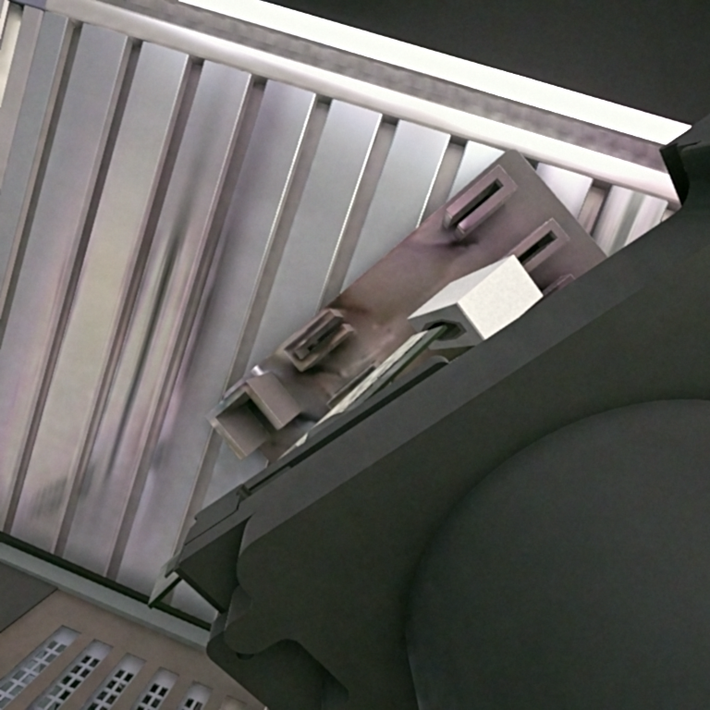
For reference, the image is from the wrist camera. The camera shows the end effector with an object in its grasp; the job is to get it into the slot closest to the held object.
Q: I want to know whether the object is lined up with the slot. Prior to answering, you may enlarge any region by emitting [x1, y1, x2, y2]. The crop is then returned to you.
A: [270, 200, 520, 450]
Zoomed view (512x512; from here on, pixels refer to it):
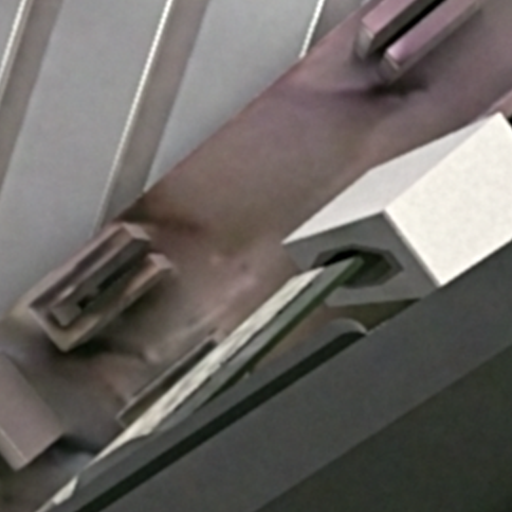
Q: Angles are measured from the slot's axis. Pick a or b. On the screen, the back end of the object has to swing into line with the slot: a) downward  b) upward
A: b
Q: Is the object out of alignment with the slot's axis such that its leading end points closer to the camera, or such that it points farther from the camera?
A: Farther
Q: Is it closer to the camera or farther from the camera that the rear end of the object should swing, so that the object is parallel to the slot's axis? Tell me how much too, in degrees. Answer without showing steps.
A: Farther, 6.4 deg
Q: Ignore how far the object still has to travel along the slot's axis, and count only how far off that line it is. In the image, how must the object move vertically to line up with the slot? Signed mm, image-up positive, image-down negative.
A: -3 mm
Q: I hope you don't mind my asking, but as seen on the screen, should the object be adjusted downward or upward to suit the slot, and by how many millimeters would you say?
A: Downward, 3 mm
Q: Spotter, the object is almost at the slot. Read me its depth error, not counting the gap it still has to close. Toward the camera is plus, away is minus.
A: +14 mm
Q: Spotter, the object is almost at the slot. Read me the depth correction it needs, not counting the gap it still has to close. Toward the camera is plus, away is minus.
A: -14 mm
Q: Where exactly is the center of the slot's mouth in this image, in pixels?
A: (350,267)
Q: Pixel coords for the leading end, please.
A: (323,271)
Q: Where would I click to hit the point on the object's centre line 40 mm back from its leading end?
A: (183,402)
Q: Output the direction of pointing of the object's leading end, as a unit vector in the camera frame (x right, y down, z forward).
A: [0.71, -0.64, 0.29]
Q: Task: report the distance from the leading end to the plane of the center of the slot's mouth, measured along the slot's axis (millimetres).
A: 10 mm
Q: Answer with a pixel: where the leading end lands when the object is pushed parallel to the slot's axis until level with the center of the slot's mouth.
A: (360,240)
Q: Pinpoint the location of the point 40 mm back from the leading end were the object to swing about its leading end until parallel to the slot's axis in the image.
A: (173,397)
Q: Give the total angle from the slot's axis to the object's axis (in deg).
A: 7.0 deg
